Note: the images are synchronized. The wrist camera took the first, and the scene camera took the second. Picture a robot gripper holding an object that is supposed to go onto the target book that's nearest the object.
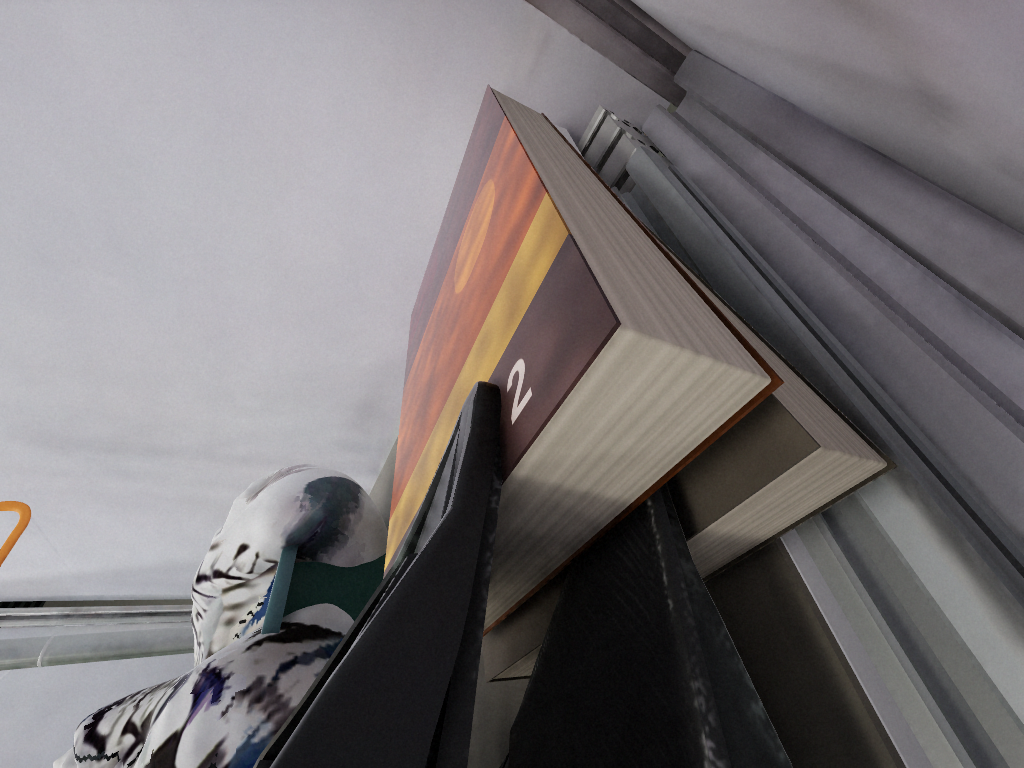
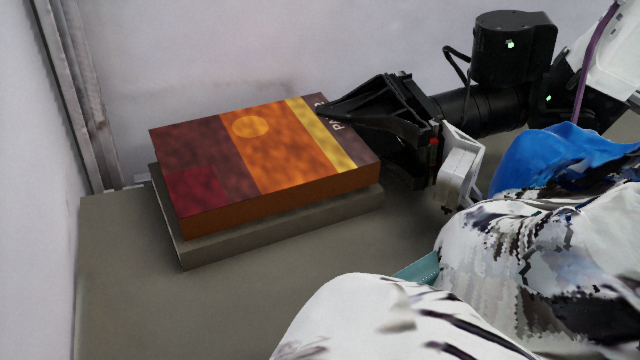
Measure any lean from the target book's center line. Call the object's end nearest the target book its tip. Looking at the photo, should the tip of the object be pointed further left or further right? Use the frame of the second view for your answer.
It should be pointed further left.

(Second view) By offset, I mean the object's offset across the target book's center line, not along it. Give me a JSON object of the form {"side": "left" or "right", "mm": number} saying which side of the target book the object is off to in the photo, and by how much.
{"side": "left", "mm": 1.4}

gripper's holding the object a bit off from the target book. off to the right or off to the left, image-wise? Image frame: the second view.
to the left

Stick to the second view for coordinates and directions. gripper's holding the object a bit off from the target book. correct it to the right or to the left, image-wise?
to the right

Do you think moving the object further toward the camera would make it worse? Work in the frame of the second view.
No

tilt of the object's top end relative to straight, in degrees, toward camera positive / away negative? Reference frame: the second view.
+2°

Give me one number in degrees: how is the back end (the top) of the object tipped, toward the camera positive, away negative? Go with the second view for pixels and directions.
+2°
